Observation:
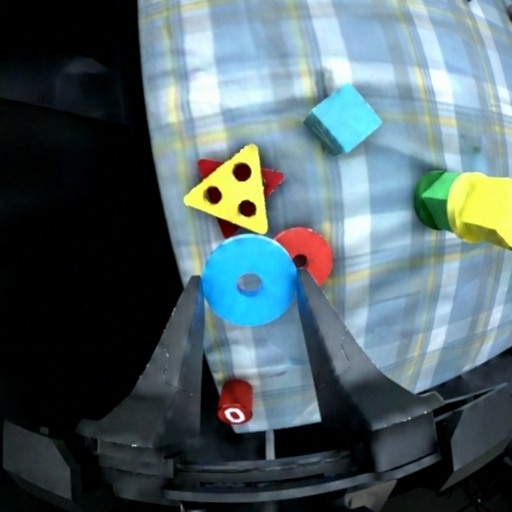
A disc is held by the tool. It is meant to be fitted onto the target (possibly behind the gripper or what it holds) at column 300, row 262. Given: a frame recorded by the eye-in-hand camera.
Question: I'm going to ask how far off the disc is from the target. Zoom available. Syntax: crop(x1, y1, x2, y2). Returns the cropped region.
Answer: crop(90, 100, 400, 410)
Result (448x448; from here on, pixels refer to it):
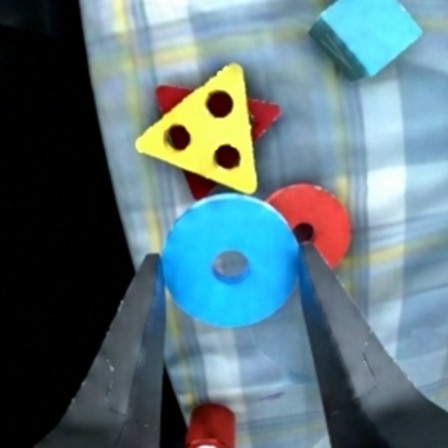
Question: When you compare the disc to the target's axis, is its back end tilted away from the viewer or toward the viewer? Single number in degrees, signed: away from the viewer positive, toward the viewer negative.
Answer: 1.0
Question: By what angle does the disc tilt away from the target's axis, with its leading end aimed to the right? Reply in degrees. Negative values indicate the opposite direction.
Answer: -3.5
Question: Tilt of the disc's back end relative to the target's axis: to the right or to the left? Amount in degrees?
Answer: Right, 3.5°
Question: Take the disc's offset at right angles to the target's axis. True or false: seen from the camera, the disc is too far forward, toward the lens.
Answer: True
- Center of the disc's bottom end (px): x=230, y=258
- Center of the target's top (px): x=303, y=235
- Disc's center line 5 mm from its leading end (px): x=230, y=264
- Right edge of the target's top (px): x=350, y=225
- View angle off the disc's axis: 21.5°
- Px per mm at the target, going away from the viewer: 2.1
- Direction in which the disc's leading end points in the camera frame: [-0.05, -0.28, 0.96]
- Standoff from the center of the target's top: 42.6 mm
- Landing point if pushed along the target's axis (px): x=234, y=223
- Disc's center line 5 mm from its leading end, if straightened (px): x=229, y=264
